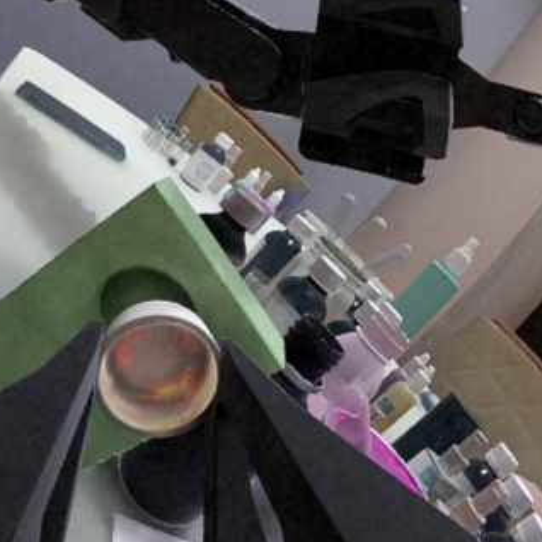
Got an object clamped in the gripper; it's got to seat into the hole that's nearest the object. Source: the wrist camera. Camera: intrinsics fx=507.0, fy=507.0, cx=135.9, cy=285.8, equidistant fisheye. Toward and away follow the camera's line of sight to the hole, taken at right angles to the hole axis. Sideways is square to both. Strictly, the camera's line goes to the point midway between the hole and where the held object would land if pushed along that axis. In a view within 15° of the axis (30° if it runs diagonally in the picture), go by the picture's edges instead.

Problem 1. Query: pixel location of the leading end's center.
[156, 354]
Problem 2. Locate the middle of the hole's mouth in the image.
[141, 320]
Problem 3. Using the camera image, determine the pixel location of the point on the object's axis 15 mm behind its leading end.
[158, 378]
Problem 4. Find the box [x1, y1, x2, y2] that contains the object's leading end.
[100, 299, 212, 404]
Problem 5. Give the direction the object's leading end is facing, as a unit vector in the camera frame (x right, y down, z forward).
[0.02, -0.22, 0.98]
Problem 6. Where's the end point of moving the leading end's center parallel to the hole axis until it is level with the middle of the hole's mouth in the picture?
[170, 329]
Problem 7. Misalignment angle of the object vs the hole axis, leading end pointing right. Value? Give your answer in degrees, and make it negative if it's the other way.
-10
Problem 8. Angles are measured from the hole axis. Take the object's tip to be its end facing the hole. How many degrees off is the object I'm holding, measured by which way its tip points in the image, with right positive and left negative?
-10°
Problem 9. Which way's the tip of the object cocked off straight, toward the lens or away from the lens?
Away
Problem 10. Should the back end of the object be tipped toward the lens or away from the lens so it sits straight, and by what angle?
Away from the lens, 10°
